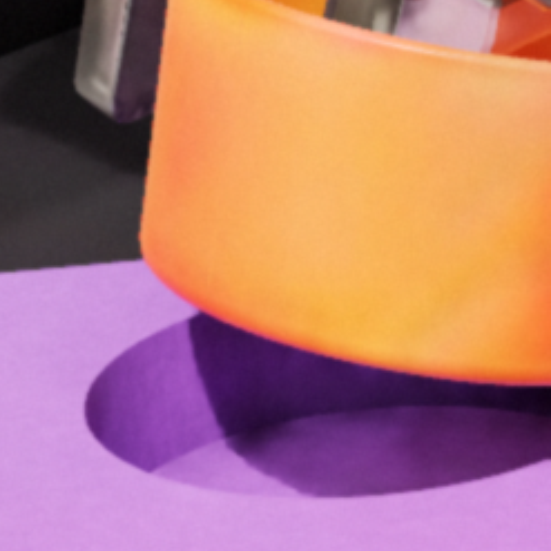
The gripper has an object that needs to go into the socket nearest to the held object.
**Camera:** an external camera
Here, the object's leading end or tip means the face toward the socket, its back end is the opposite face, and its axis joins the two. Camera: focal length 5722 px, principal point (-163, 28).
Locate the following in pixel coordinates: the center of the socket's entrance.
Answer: (368, 382)
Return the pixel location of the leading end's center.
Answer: (405, 306)
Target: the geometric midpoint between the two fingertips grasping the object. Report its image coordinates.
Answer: (260, 156)
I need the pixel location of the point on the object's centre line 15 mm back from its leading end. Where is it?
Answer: (429, 168)
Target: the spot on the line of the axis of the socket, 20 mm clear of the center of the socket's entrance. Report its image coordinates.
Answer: (351, 204)
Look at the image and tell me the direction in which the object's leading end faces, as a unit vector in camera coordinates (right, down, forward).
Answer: [-0.15, 0.96, 0.23]
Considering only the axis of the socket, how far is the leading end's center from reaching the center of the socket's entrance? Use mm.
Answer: 8 mm
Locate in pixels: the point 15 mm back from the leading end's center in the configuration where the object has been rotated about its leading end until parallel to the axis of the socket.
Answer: (392, 171)
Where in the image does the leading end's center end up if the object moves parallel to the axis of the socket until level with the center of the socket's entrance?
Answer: (411, 373)
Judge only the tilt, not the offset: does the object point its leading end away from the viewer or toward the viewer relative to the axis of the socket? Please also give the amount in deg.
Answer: 6 degrees toward
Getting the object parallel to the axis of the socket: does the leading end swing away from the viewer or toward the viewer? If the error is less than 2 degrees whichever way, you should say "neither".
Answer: away
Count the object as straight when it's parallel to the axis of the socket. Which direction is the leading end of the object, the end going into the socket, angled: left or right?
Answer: left
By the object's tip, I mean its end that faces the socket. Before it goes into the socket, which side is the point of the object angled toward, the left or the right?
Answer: It's angled toward the left.
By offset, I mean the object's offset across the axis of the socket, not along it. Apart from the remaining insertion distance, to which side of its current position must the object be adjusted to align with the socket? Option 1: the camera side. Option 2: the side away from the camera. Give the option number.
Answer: 1
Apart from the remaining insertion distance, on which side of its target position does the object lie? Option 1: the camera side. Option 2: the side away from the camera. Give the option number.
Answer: 2
